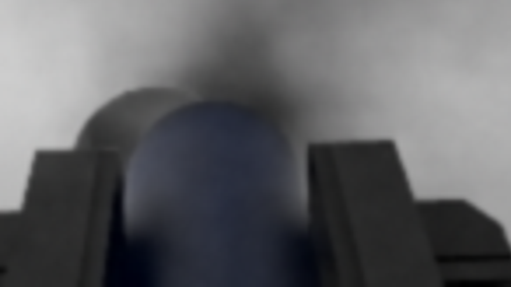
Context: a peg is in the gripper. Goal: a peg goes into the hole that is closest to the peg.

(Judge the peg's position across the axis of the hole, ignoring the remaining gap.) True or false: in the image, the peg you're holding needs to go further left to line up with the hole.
True
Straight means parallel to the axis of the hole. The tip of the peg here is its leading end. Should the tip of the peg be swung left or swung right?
It should be swung right.
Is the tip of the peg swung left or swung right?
It's swung left.
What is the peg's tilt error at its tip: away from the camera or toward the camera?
The tip is off by 3° away from the camera.
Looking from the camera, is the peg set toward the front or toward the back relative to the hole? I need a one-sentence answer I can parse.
It is set toward the front.
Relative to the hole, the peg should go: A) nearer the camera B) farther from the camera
B
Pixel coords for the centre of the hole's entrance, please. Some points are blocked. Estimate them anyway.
[159, 175]
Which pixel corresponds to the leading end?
[214, 186]
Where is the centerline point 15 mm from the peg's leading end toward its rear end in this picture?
[217, 242]
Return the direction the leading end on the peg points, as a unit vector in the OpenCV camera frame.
[0.03, -0.04, 1.00]
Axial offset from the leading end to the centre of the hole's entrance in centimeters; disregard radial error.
0.3 cm
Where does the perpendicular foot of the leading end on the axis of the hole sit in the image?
[156, 187]
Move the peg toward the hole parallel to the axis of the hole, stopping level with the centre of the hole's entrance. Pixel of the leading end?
[216, 174]
